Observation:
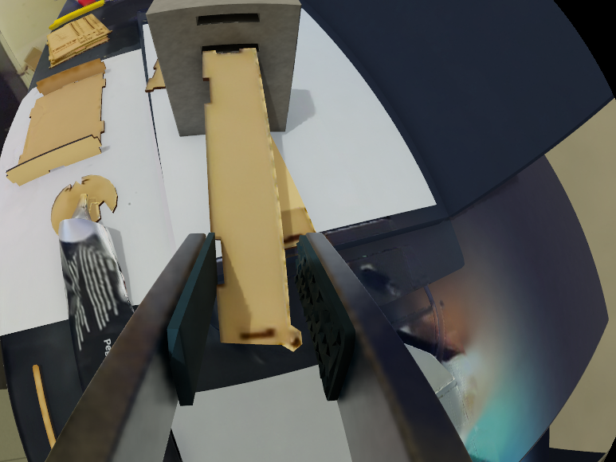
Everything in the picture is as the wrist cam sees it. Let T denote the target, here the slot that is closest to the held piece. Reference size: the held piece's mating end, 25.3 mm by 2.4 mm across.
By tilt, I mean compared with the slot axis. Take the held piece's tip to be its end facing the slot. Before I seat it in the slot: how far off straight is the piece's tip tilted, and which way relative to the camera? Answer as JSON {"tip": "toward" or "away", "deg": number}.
{"tip": "toward", "deg": 13}
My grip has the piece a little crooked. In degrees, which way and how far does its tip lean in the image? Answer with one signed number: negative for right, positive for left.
2°
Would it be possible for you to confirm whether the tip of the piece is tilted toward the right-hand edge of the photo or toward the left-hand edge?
It is tilted toward the left-hand edge.
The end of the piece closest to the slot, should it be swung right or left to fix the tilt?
It should be swung right.
